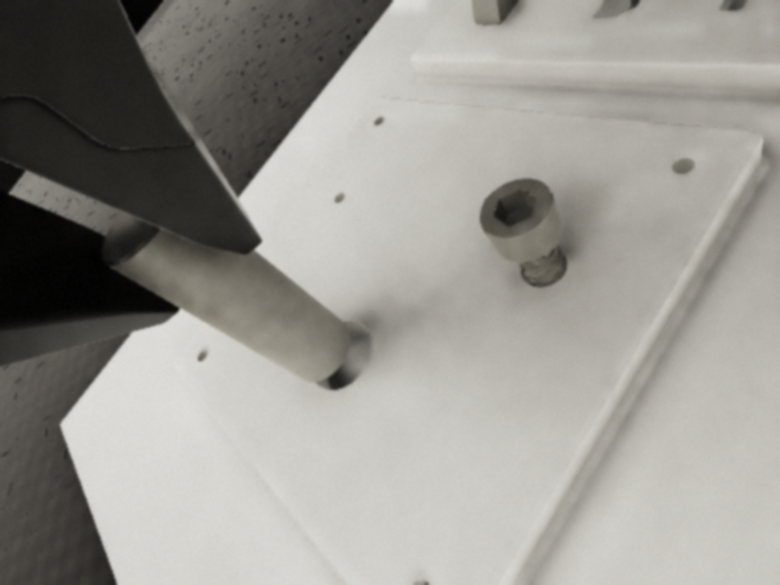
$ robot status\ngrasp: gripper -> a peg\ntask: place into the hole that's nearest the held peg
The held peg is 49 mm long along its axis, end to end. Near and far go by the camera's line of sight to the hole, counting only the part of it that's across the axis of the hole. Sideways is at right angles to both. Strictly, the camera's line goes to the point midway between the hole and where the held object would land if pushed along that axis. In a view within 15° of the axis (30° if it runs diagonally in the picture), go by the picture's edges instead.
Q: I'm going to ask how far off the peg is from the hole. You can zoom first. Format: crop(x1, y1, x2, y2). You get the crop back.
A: crop(100, 110, 470, 480)
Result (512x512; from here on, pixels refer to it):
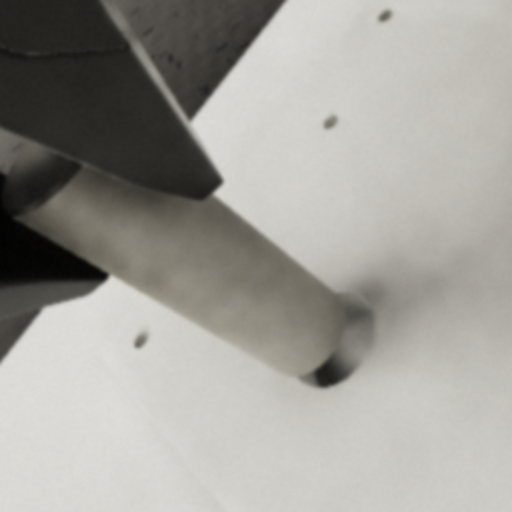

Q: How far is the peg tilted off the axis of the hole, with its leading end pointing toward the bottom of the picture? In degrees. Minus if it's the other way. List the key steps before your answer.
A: Leading end at (307, 332)
30 mm back along its center line: (174, 240)
If it were straight, that would be at (173, 244)
The difference has a component of 3.9 px toward the top of the picture
At about 7.6 px/mm, that's 3.9 / 7.6 = 0.5 mm
Its rear end leans asin(0.5 / 30) = 1° that way, so its leading end points toward the bottom of the picture
So: 1

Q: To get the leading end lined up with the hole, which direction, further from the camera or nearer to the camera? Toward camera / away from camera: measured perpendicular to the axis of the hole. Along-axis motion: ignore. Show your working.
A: Leading end at (307, 332), hole at (331, 337)
Gap along the axis ≈ 3.9 mm
Pushed straight in, it lands at (320, 341)
Its miss has a component of 7.1 px further from the camera
Scale that way ≈ 4.23 px/mm
Offset = 7.1 / 4.23 = 1.7 mm
So: Nearer
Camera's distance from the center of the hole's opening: 11.3 cm
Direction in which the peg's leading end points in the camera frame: [0.49, 0.50, 0.72]
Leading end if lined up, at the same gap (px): (318, 328)
